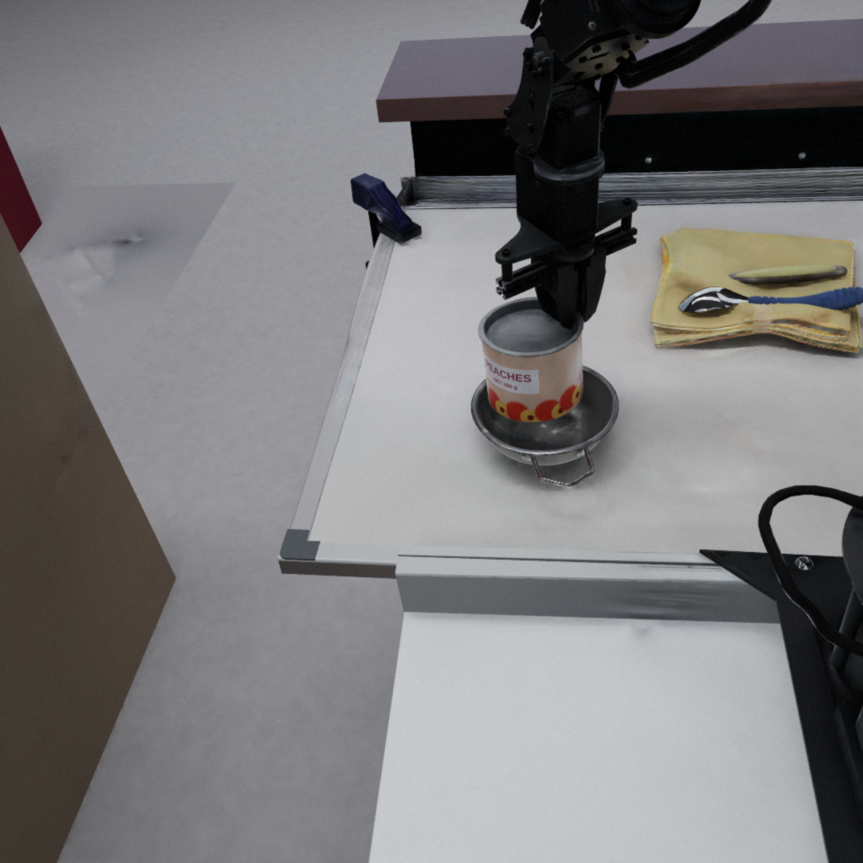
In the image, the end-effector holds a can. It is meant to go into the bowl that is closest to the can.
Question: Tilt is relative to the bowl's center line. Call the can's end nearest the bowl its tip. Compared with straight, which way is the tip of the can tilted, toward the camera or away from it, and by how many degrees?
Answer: Toward the camera, 1.6°

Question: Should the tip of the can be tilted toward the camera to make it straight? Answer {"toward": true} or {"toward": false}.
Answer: {"toward": false}

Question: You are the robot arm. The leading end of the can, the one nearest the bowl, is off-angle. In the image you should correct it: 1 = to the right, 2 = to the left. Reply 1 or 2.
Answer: 2

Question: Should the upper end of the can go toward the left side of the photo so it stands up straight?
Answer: No

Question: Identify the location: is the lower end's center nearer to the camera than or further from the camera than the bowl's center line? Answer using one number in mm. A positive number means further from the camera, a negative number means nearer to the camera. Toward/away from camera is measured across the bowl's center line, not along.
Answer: 7

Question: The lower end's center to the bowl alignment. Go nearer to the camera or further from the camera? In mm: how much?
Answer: 7 mm nearer
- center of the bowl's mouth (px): (544, 403)
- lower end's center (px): (535, 392)
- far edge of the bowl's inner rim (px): (543, 361)
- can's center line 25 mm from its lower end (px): (533, 363)
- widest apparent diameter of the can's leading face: 95 px
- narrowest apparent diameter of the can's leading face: 58 px
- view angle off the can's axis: 51.4 degrees
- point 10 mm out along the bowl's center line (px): (544, 392)
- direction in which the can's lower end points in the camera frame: [0.13, 0.75, 0.65]
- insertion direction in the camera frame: [0.09, 0.74, 0.67]
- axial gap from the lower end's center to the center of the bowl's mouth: 4 mm
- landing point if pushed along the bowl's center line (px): (535, 397)
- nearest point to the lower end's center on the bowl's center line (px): (544, 399)
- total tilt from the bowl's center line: 2.8 degrees
